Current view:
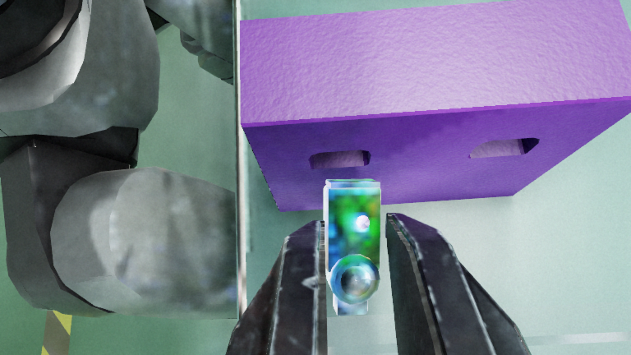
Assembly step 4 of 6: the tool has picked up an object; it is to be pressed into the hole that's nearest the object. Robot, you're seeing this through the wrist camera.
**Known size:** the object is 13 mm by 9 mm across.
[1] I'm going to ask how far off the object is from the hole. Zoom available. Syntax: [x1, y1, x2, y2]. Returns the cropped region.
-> [260, 85, 530, 355]
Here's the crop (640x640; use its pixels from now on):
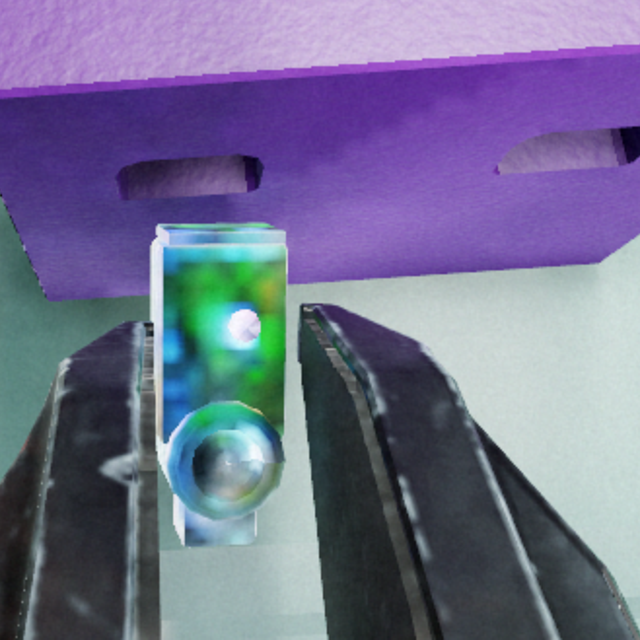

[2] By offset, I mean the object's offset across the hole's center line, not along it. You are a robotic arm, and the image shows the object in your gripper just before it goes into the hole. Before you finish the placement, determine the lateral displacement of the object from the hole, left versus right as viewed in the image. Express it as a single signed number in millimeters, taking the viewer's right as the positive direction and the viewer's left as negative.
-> +2.5 mm

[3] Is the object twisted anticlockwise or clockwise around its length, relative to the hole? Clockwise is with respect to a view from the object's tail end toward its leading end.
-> Clockwise

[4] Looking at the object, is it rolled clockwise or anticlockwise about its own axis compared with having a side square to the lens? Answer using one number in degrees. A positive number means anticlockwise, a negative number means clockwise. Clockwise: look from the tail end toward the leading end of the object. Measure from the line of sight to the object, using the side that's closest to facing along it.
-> -12

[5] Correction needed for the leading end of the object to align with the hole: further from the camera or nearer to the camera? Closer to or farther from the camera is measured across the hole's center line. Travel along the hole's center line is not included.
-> Nearer

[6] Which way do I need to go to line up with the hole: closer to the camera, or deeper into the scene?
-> Closer to the camera.

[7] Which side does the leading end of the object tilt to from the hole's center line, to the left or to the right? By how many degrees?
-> 5° right

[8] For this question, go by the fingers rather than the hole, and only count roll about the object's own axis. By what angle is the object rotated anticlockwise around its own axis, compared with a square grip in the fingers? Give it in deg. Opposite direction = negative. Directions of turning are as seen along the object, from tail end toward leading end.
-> -8

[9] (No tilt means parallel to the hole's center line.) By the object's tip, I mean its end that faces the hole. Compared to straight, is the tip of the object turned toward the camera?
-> Yes
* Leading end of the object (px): [219, 227]
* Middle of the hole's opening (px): [189, 177]
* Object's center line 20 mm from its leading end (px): [218, 421]
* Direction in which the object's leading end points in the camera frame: [0.00, -1.00, -0.10]
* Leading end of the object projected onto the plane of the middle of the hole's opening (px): [215, 190]
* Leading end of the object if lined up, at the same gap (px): [192, 216]
